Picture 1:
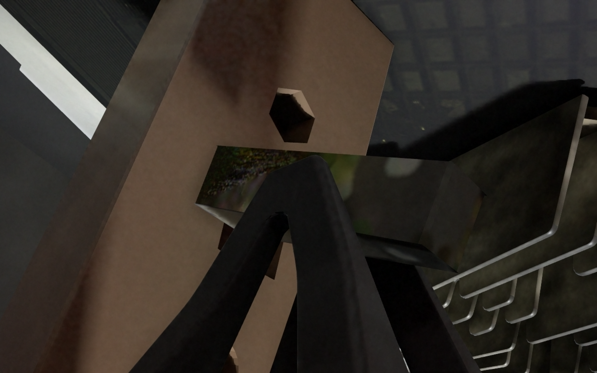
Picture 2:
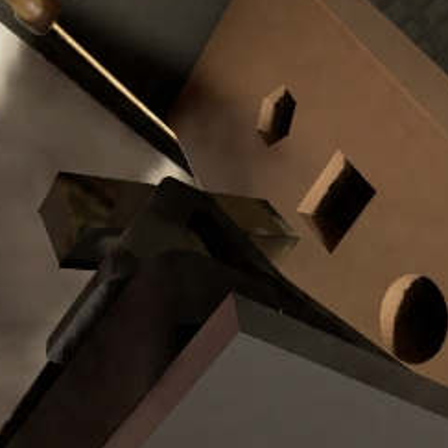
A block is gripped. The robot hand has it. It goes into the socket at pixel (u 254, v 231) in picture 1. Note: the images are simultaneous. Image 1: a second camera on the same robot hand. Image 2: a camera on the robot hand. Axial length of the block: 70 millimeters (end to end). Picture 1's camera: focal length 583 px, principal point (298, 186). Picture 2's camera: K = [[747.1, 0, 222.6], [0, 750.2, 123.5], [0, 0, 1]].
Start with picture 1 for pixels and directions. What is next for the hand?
Tilt the block's back end 11.2° up in the image and 2.5° away from the camera, pivoting on its leading end. Shift the block 12.4 mm down in the image and 14.9 mm away from the camera. Then push it straight in.
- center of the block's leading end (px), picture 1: (229, 191)
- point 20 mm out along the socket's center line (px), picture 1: (300, 225)
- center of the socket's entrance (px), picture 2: (333, 201)
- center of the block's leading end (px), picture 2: (266, 242)
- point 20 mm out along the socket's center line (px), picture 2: (277, 188)
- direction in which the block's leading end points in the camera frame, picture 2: [0.70, 0.18, 0.69]
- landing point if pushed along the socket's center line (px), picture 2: (296, 248)
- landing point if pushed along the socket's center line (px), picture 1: (206, 196)
